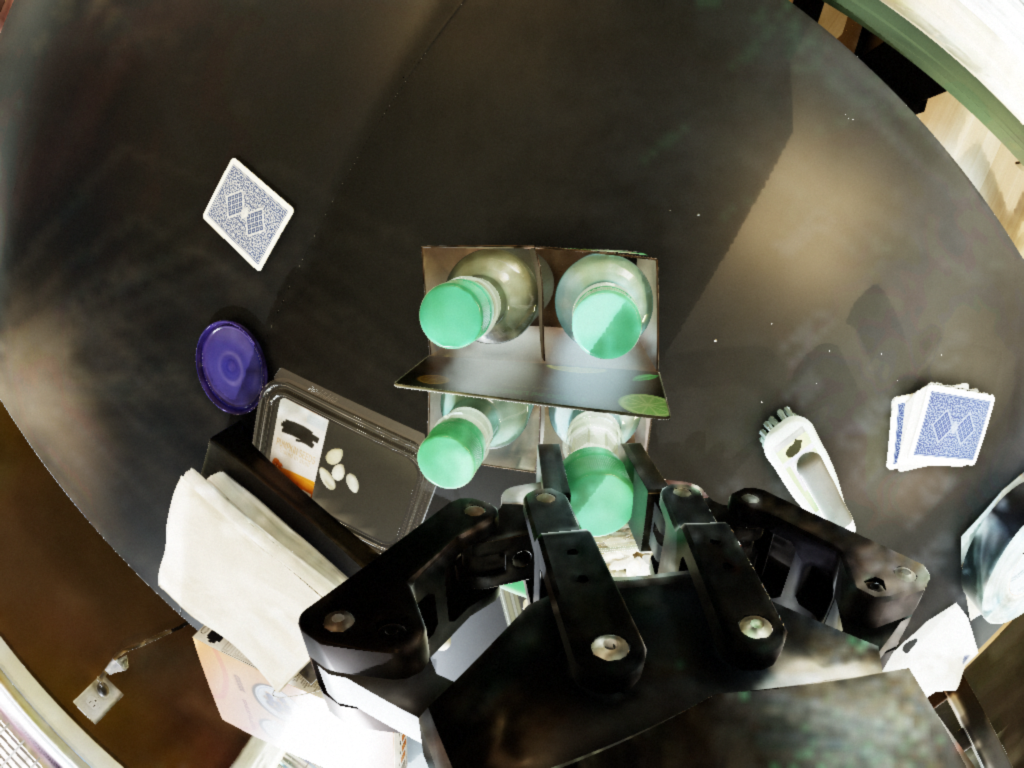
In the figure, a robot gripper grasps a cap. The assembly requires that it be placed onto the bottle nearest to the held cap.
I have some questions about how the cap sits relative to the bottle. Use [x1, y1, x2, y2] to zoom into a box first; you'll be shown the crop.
[520, 400, 640, 520]
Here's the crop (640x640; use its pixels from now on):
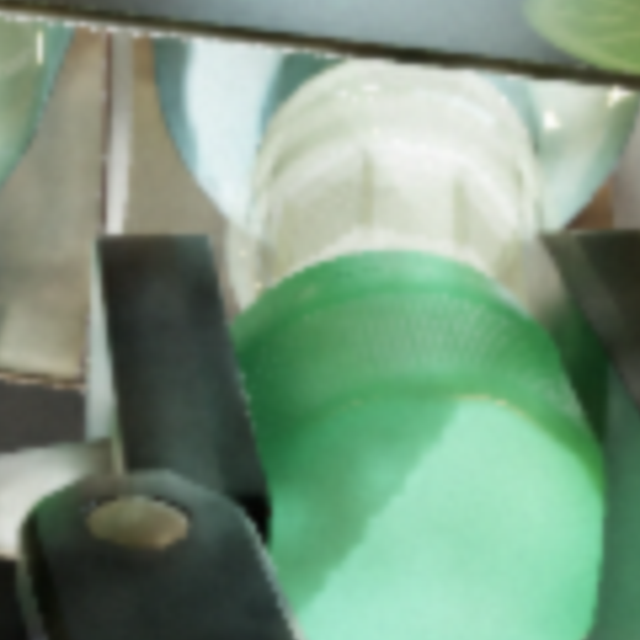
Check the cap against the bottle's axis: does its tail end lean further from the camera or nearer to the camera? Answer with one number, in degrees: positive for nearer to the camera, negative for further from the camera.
+1
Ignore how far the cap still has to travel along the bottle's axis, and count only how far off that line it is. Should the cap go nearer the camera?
No
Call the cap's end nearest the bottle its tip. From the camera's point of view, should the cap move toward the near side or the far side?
Toward the far side.
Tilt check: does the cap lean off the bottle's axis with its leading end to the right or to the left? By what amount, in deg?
9 deg left
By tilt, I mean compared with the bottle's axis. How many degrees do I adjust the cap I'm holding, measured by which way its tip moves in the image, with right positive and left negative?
9°
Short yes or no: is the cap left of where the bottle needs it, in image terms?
Yes
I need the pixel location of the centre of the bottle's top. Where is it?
x=390, y=352
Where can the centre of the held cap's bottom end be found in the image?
x=378, y=418
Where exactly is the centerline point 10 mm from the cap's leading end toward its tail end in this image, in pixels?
x=399, y=489
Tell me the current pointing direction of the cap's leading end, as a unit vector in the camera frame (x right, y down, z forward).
[0.01, -0.26, 0.97]
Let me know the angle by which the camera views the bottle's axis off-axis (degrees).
25
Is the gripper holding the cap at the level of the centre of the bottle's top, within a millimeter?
No
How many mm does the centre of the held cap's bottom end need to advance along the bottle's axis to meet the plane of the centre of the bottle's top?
17 mm
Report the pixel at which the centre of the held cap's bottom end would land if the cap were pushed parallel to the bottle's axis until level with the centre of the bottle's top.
x=383, y=311
